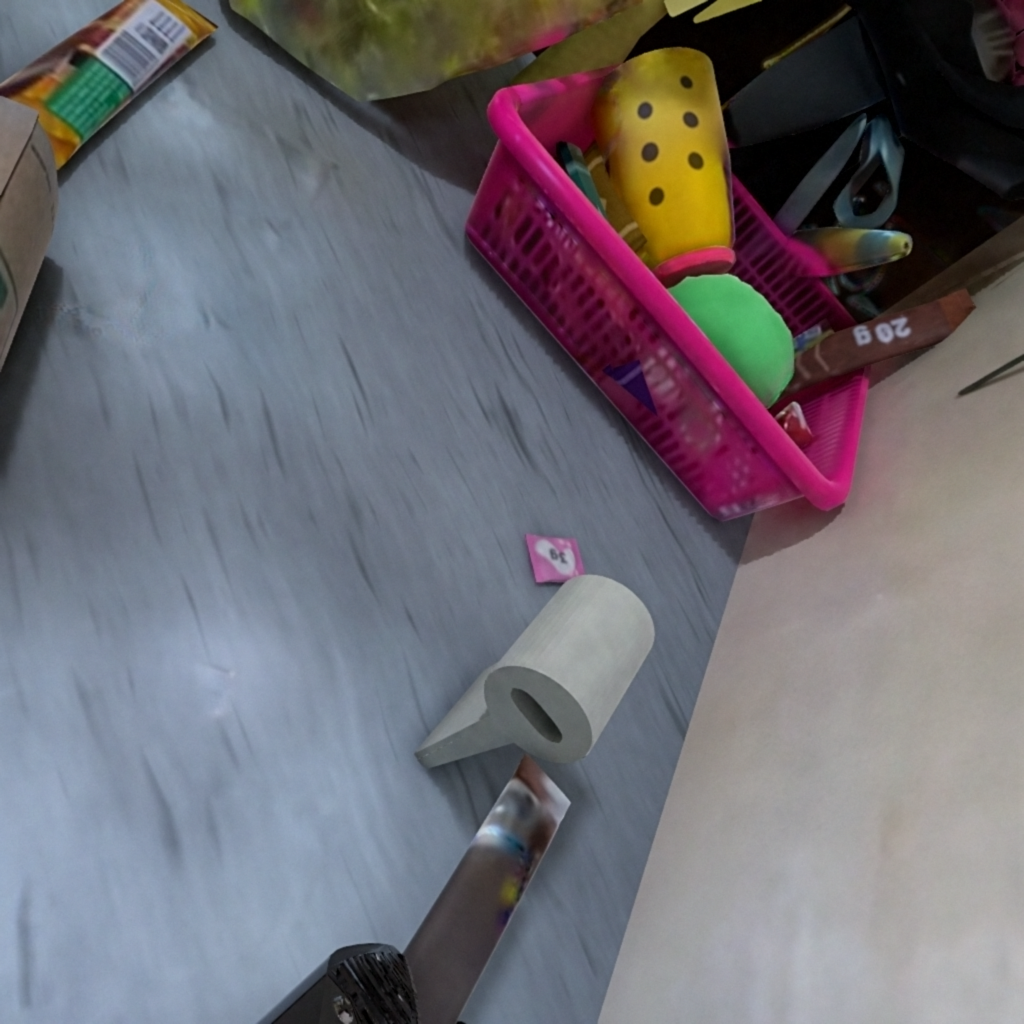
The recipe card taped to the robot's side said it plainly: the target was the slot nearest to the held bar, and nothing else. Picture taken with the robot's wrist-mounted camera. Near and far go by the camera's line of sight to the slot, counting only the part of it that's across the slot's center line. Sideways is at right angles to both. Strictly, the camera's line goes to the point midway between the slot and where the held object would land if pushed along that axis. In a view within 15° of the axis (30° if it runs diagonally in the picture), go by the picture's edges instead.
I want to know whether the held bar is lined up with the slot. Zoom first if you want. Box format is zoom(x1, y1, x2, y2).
zoom(300, 540, 780, 1020)
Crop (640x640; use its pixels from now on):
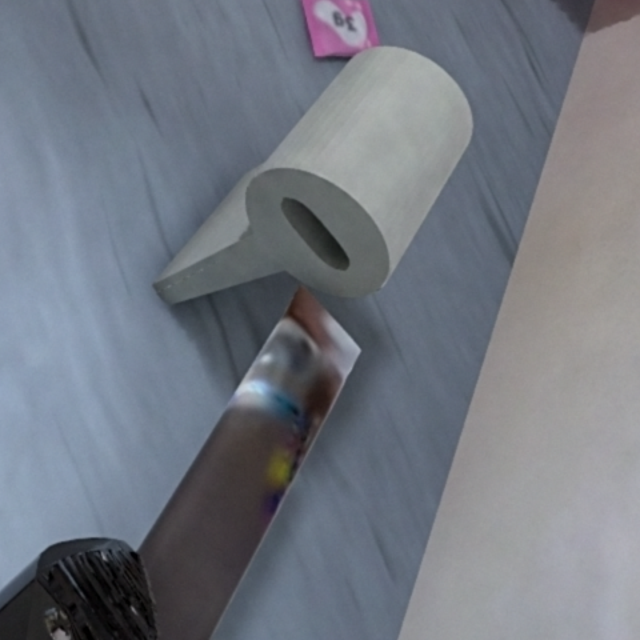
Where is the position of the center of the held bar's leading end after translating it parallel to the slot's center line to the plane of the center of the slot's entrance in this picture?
(337, 307)
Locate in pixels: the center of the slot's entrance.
(314, 234)
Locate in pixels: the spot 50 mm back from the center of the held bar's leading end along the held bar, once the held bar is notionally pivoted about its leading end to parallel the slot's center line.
(217, 498)
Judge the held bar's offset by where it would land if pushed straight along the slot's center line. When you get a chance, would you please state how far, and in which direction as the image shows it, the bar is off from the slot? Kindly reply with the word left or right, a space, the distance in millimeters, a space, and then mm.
right 13.9 mm
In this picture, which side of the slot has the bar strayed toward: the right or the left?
It has strayed toward the right.
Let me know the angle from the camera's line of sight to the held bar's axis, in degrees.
56.6°
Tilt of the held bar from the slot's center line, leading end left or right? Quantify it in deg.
Left, 2.0°
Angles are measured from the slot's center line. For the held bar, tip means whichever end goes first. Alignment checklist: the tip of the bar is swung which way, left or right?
left
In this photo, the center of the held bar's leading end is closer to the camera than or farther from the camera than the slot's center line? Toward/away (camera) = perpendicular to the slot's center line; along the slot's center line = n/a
Farther
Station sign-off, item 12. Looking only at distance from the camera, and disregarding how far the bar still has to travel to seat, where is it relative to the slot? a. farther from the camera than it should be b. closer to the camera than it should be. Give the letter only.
a
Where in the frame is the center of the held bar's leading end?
(331, 317)
